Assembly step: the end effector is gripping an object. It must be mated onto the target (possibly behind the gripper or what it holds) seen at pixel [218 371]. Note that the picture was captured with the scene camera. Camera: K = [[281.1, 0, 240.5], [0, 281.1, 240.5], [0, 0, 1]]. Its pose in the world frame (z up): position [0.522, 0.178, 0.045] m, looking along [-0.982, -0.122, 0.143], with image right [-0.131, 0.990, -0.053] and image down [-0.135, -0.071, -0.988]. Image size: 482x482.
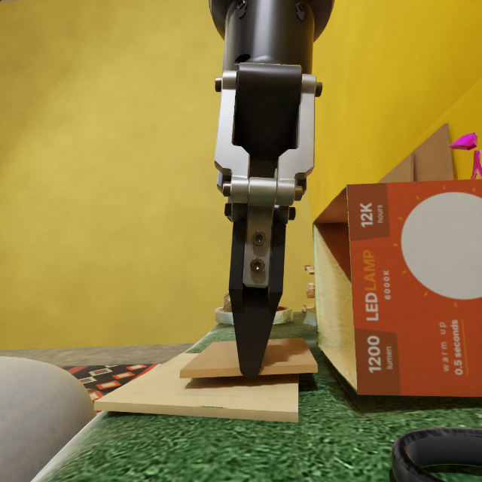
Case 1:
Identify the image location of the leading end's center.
(252, 358)
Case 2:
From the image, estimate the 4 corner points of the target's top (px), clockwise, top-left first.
(94, 402), (178, 352), (300, 351), (298, 410)
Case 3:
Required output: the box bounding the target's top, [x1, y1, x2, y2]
[94, 351, 300, 410]
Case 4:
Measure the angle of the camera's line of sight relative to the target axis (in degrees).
73.6°
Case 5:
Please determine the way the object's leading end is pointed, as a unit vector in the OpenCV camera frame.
[0.04, 0.99, -0.14]
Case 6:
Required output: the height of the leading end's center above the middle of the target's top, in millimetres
4.5 mm
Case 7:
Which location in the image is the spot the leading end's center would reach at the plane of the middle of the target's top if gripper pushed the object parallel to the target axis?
(253, 367)
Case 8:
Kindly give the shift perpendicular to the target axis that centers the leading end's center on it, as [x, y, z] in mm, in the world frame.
[4.9, -15.7, 0.0]
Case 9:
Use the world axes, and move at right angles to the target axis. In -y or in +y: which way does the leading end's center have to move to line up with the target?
-y
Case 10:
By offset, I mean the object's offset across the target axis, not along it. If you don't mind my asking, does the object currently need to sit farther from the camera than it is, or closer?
closer
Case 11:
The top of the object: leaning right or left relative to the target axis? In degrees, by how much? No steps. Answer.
right, 0.8°
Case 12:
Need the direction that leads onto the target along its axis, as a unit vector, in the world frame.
[0.00, 0.00, -1.00]
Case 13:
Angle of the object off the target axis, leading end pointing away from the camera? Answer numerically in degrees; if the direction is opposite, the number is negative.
0.3
